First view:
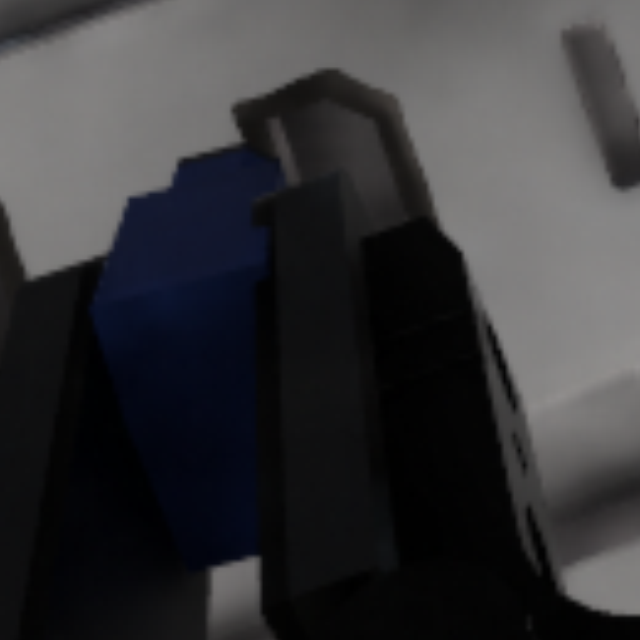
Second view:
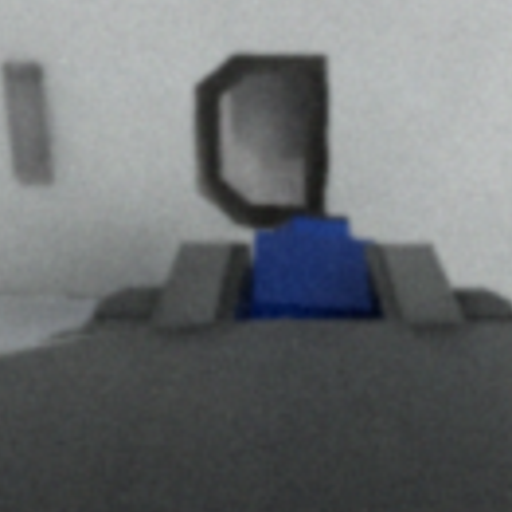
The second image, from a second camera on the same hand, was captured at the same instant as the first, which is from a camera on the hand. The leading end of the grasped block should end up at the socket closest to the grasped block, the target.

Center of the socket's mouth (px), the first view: (344, 195)
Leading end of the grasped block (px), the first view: (250, 236)
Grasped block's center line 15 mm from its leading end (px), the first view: (233, 332)
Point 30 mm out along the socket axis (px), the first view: (338, 292)
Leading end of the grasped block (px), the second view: (305, 282)
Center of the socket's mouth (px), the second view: (262, 142)
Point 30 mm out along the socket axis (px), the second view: (235, 298)
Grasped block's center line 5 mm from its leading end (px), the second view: (305, 303)
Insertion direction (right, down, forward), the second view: [0.02, -0.59, 0.81]
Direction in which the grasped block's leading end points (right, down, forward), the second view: [-0.06, -0.43, 0.90]
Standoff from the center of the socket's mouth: 21 mm
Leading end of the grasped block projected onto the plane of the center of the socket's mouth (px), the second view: (317, 176)
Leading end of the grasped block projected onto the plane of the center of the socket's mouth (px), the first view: (266, 176)

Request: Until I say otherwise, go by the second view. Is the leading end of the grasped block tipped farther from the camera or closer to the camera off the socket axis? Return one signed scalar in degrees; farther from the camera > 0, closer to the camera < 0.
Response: 11.4

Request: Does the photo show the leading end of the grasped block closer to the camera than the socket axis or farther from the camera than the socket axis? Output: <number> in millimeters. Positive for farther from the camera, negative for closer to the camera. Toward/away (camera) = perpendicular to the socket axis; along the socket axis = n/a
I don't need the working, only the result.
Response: 4

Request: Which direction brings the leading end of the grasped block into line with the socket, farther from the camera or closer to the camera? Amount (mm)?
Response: 4 mm closer

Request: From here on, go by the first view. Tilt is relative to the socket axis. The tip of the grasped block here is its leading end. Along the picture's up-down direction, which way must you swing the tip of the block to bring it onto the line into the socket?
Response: Downward

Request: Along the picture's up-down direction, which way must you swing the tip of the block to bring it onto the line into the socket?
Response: Downward
